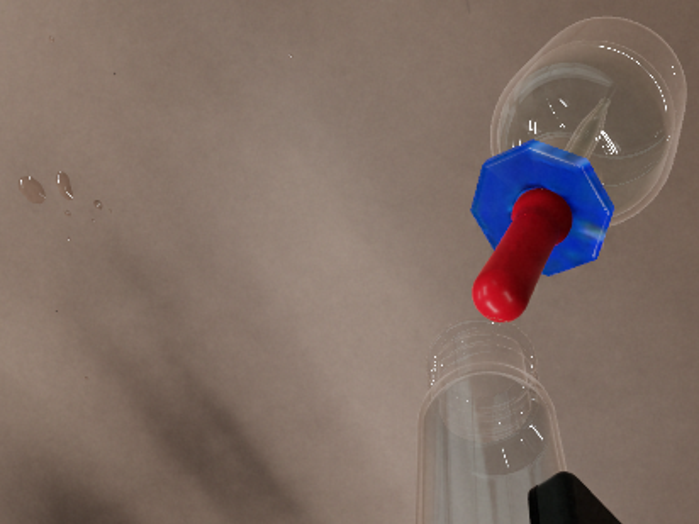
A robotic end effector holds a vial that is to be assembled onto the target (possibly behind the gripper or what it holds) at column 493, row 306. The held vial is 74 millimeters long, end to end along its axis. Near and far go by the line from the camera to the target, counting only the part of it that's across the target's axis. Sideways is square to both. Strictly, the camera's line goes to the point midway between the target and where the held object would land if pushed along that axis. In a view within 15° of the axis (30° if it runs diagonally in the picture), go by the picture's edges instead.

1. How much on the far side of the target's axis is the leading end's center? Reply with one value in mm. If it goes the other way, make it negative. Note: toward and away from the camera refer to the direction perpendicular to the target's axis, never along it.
+8.3
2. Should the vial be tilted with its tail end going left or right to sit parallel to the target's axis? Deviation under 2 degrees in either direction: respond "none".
Left
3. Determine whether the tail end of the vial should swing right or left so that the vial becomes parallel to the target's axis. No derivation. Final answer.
Left
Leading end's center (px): (480, 360)
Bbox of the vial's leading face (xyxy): [426, 314, 535, 403]
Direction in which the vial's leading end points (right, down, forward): [-0.02, -0.37, 0.93]
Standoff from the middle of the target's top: 7.3 mm
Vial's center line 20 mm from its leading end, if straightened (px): (448, 423)
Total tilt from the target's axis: 22 degrees
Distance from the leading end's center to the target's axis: 8.8 mm
